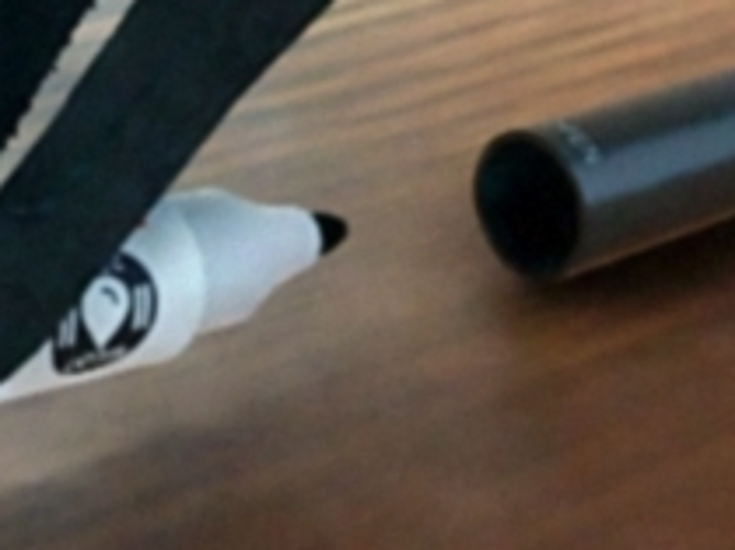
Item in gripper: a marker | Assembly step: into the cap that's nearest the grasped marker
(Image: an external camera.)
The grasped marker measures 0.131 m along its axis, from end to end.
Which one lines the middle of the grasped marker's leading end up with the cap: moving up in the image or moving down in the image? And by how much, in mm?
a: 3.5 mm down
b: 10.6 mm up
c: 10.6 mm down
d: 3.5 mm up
a
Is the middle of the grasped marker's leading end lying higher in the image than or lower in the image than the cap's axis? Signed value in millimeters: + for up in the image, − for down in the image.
3.5
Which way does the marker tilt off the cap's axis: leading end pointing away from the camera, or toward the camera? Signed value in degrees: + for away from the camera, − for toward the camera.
10
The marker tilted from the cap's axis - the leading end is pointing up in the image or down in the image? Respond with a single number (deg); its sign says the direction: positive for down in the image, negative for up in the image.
3
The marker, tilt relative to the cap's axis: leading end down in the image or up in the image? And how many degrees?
Down, 3°
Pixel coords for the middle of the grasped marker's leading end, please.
[343, 228]
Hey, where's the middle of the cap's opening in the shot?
[528, 206]
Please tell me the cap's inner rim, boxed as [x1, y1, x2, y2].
[480, 139, 579, 272]
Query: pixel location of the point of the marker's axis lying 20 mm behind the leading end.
[198, 260]
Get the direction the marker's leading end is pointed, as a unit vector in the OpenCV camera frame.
[0.75, -0.15, 0.64]
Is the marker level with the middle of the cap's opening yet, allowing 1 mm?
No
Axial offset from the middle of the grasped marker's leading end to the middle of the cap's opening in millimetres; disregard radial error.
21.7 mm
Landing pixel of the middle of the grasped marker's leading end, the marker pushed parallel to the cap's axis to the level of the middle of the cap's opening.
[508, 175]
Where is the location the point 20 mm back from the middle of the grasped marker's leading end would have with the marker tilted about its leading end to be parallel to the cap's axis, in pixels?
[178, 280]
